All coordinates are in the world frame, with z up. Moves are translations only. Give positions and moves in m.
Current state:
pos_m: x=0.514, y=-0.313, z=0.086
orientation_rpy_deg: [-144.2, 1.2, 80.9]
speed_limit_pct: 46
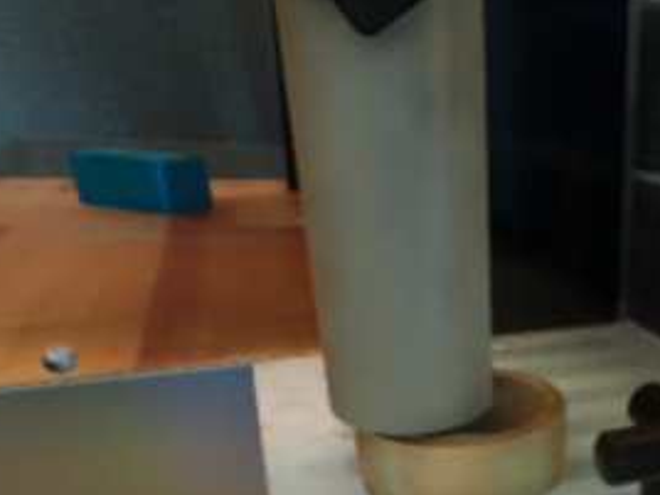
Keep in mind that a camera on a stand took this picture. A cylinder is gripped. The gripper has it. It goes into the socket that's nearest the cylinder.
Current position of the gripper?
x=0.514, y=-0.313, z=0.086
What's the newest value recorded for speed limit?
46%
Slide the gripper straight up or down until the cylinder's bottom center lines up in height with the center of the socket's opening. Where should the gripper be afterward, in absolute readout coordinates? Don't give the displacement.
x=0.514, y=-0.313, z=0.085
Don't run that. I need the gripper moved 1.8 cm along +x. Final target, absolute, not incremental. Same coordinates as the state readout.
x=0.532, y=-0.313, z=0.086
